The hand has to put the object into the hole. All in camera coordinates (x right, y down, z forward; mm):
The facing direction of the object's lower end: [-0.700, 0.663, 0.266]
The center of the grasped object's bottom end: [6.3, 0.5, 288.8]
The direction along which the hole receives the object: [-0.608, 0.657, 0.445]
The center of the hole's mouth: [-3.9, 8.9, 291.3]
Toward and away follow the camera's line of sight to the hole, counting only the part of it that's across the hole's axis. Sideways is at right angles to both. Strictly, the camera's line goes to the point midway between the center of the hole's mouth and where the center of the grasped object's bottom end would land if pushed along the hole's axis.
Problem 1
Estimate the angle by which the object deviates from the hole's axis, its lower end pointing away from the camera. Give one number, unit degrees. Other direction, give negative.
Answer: -11
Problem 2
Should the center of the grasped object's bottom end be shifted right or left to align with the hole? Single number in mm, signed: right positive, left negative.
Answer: -1.7
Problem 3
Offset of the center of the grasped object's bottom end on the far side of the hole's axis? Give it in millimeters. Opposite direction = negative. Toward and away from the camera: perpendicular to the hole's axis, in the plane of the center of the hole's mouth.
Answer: 3.6
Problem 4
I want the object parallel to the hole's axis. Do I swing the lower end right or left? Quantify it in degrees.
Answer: 3° right
